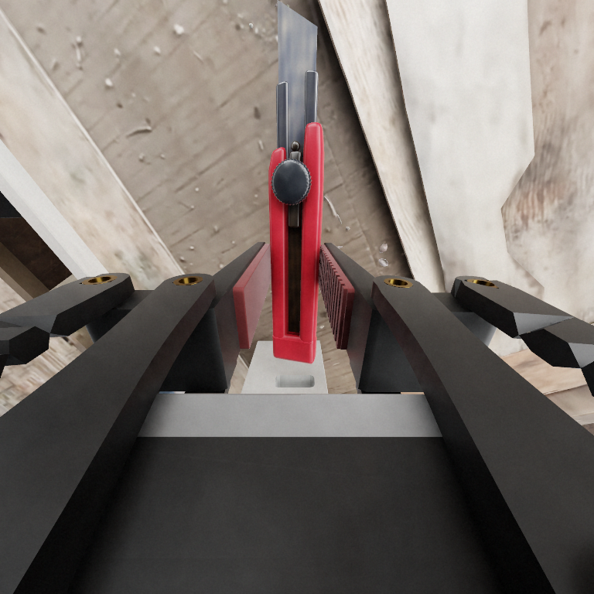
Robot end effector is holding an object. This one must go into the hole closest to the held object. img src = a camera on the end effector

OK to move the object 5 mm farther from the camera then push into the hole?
Not yet. Twist the object 15° counterclockwise, as seen from its back end. Then make that move, and guide it straight in.

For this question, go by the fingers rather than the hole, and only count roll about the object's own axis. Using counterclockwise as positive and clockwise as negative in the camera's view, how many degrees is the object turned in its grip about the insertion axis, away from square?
-16°

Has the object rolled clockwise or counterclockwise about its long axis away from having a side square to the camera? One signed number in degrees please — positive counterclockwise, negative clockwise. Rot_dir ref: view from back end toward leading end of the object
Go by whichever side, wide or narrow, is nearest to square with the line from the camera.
-16

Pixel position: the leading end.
(294, 357)

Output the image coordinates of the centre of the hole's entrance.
(294, 381)

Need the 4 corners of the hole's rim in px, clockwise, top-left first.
(275, 375), (314, 375), (315, 387), (274, 387)

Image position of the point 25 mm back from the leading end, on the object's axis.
(294, 326)

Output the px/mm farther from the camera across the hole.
1.0

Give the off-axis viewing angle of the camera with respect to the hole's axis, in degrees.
46

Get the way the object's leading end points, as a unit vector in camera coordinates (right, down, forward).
[-0.01, 0.94, 0.34]

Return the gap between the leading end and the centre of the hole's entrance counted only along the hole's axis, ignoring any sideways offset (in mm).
26

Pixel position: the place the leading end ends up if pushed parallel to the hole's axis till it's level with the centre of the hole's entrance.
(295, 385)
